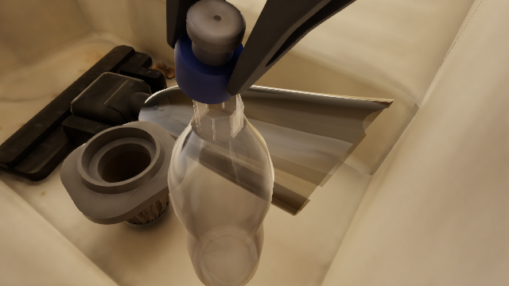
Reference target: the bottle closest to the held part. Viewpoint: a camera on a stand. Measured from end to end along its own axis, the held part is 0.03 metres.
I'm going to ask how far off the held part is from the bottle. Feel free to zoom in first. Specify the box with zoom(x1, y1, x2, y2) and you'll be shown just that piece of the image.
zoom(110, 0, 300, 190)
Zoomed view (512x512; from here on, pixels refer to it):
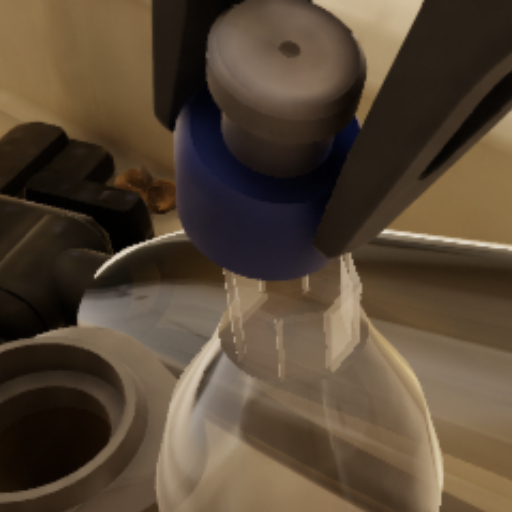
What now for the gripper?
Swing the held part's back end 8 degrees left and 19 degrees farther from the camera, pivoting on its lower end. Shift the held part 3 mm right and 7 mm closer to the camera. Then push it straight on.
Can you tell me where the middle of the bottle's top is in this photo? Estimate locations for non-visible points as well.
(291, 275)
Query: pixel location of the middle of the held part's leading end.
(267, 203)
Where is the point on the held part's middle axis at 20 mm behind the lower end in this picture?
(281, 110)
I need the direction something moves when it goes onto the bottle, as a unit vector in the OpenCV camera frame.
[-0.06, 0.64, 0.76]
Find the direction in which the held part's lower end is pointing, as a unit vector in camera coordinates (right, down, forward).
[-0.23, 0.37, 0.90]
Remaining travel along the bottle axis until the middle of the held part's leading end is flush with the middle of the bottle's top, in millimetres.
8 mm
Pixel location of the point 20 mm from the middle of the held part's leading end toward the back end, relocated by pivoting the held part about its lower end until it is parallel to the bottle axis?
(257, 75)
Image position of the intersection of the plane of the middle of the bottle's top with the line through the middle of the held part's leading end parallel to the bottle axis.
(270, 244)
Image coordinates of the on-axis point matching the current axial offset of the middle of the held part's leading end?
(289, 234)
